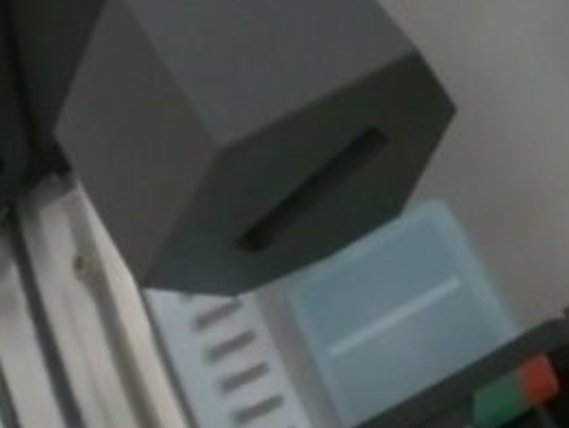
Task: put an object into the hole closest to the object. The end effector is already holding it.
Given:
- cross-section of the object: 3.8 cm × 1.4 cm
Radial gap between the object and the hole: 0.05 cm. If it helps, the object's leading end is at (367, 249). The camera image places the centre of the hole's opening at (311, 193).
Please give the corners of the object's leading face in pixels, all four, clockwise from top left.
(278, 283), (434, 192), (452, 215), (307, 299)

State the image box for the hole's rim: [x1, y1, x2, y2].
[228, 124, 391, 254]

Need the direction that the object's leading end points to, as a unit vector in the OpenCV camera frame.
[-0.45, -0.76, 0.48]

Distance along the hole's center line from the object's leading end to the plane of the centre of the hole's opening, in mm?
17.0 mm

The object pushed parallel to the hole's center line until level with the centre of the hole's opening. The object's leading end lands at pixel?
(320, 186)

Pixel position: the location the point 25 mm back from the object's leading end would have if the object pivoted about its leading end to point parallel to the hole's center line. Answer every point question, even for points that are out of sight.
(442, 346)

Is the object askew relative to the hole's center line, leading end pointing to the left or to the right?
right

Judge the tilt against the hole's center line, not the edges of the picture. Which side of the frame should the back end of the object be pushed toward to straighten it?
Right

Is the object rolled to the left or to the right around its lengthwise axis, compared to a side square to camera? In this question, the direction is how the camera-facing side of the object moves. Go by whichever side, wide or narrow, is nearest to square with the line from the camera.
left

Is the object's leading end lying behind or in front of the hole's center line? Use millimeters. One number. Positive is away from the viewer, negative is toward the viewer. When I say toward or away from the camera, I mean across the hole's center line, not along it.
-0.2

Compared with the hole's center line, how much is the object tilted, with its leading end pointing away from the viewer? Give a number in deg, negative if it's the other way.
+10

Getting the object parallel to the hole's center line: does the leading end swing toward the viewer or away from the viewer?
toward

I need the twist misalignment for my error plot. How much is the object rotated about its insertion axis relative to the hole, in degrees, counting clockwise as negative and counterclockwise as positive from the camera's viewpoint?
-3°

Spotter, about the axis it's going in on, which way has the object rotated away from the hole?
Clockwise

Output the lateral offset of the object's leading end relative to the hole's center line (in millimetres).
2.4 mm
